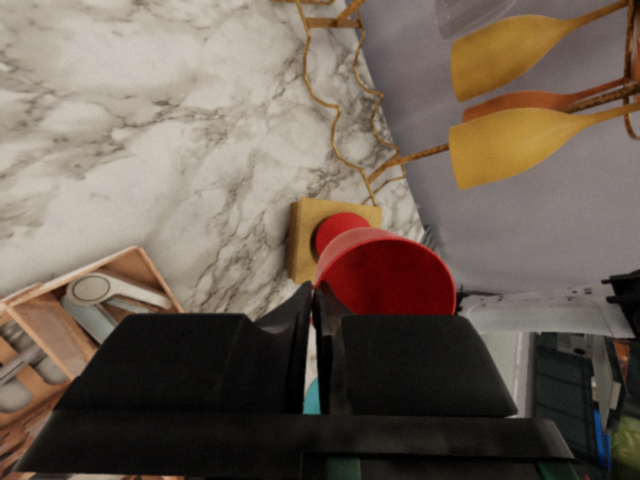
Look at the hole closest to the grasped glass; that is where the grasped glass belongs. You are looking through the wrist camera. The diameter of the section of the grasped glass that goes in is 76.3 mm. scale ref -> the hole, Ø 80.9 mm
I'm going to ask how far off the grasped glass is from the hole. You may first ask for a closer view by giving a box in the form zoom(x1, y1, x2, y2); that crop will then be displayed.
zoom(280, 140, 530, 390)
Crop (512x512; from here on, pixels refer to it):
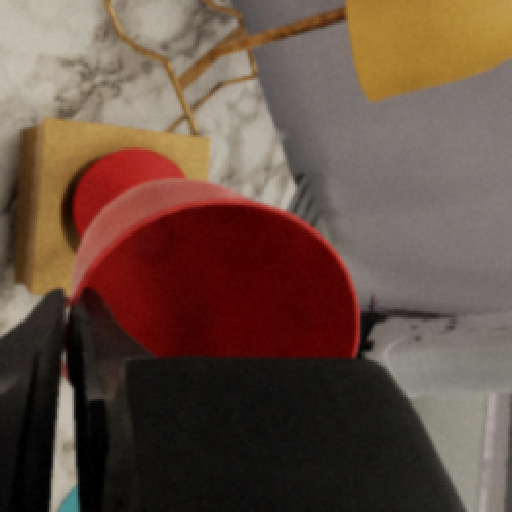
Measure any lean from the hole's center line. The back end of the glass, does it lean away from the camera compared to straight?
No
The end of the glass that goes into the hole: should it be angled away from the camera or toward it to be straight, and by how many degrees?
Toward the camera, 10.8°
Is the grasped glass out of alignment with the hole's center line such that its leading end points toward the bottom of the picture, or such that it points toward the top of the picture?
Up
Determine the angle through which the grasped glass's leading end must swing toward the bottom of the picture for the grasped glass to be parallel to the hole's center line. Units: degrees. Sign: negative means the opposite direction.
13.4
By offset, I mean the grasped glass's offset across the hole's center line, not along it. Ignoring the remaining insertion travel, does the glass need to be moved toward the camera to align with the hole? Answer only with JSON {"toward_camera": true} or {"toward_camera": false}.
{"toward_camera": true}
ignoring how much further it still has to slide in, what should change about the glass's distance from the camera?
make it closer
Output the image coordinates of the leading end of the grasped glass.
(133, 208)
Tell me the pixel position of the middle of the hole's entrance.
(121, 214)
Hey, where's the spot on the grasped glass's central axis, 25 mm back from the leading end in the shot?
(139, 218)
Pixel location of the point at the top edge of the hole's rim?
(125, 152)
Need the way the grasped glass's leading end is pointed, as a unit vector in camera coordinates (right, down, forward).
[-0.03, -0.23, 0.97]
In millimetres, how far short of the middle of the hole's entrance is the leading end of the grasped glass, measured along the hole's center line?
Hard to tell from this far: roughly 0 to 23 mm. A closer look would help.
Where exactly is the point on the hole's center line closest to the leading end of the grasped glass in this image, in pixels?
(126, 214)
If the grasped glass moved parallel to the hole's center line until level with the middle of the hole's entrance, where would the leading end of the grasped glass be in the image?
(127, 208)
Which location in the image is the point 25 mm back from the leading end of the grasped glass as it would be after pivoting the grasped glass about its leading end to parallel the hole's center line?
(147, 208)
